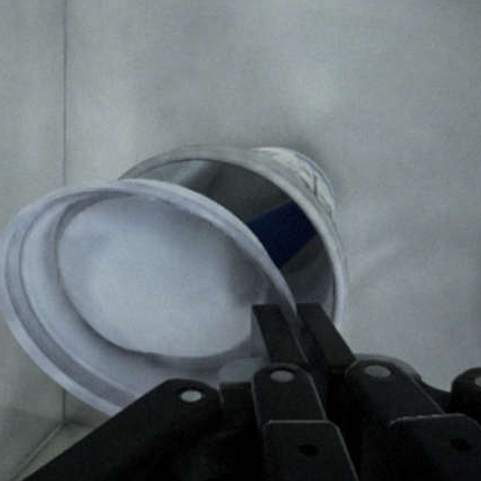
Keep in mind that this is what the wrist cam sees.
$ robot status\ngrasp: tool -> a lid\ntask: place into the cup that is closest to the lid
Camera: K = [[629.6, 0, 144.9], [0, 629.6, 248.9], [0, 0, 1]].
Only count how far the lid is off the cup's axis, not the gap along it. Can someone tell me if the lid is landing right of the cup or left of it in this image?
It's landing left of it.

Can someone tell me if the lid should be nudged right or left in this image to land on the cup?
It should be nudged right.

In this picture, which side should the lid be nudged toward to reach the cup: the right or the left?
It should be nudged toward the right.

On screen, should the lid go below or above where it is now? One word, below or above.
below

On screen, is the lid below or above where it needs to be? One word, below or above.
above

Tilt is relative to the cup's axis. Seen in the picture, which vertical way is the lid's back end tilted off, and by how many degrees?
Down, 21°
